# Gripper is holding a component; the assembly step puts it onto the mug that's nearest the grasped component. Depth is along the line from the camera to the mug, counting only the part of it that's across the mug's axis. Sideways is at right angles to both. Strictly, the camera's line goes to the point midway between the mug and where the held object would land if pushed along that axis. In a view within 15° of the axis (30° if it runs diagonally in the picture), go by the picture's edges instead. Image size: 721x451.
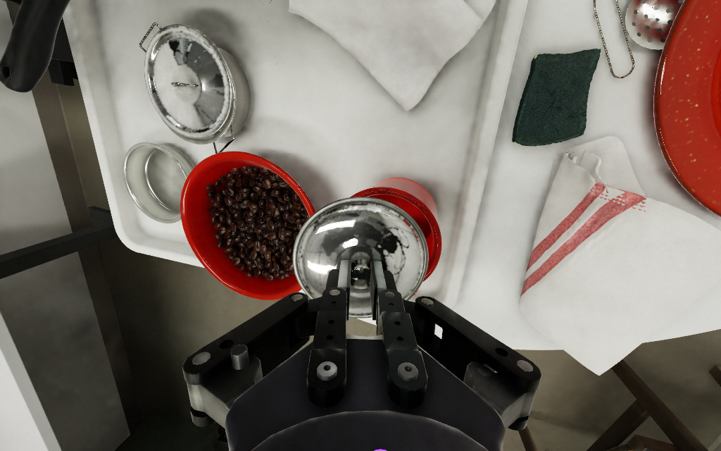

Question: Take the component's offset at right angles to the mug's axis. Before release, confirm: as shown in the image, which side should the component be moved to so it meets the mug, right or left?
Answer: Right
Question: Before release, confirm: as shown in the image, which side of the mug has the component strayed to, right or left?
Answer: Left
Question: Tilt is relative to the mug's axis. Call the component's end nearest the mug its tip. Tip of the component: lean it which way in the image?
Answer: Right
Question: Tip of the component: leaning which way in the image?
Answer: Left
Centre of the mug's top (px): (382, 244)
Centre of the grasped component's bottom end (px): (360, 261)
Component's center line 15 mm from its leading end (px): (361, 271)
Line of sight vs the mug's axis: 26°
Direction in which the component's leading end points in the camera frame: [-0.01, -0.35, 0.94]
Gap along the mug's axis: 34 mm
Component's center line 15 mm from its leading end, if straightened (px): (354, 271)
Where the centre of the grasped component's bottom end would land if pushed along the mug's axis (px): (371, 242)
